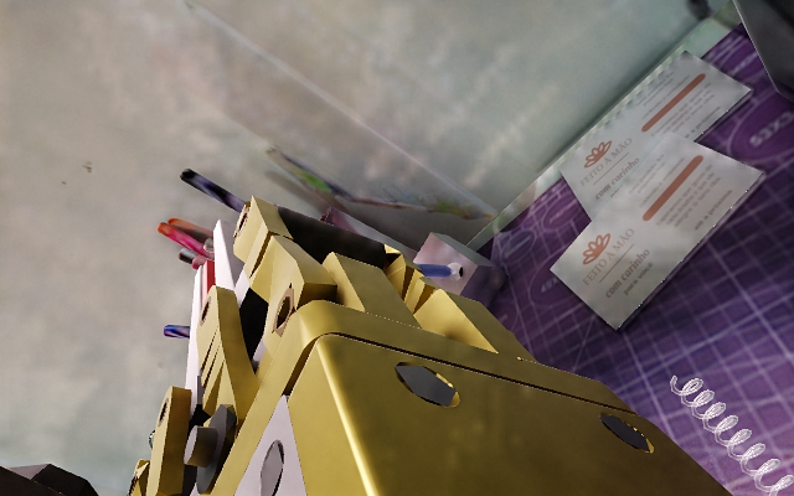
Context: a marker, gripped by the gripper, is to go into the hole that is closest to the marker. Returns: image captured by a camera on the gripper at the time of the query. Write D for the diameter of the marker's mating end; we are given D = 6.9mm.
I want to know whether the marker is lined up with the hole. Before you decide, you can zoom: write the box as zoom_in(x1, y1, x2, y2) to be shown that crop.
zoom_in(390, 180, 520, 310)
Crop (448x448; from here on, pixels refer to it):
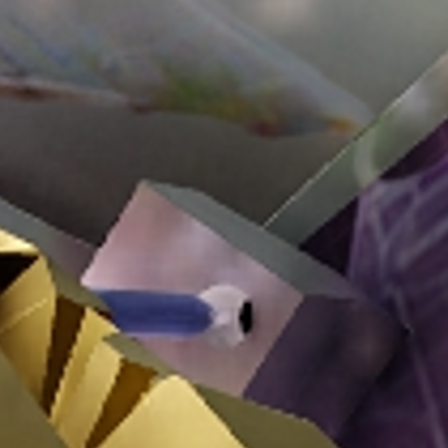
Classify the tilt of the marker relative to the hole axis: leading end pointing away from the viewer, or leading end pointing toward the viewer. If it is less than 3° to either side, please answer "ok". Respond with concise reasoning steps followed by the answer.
Leading end at [227, 317]
30 mm back along its center line: [139, 313]
If it were straight, that would be at [155, 315]
The difference has a component of 16.8 px away from the viewer
At about 6.24 px/mm, that's 16.8 / 6.24 = 2.7 mm
Its back end leans asin(2.7 / 30) = 5° that way, so its leading end points toward the viewer
So: Toward
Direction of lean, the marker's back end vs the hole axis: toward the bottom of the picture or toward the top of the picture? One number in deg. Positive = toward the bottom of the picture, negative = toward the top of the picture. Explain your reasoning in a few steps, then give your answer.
Leading end at [227, 317]
30 mm back along its center line: [139, 313]
If it were straight, that would be at [155, 315]
The difference has a component of 0.6 px toward the top of the picture
At about 6.78 px/mm, that's 0.6 / 6.78 = 0.1 mm
Its back end leans asin(0.1 / 30) = 0° that way
So: 0
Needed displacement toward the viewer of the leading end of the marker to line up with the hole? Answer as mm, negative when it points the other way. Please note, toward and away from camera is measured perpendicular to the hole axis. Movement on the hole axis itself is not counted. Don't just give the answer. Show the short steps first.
Leading end at [227, 317], hole at [223, 316]
Gap along the axis ≈ 2.1 mm
Pushed straight in, it lands at [232, 317]
Its miss has a component of 9.1 px toward the viewer
Scale that way ≈ 5.78 px/mm
Offset = 9.1 / 5.78 = 1.6 mm
So: -1.6
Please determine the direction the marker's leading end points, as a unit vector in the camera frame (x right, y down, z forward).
[0.53, 0.06, 0.85]
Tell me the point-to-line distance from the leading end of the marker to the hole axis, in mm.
1.6 mm
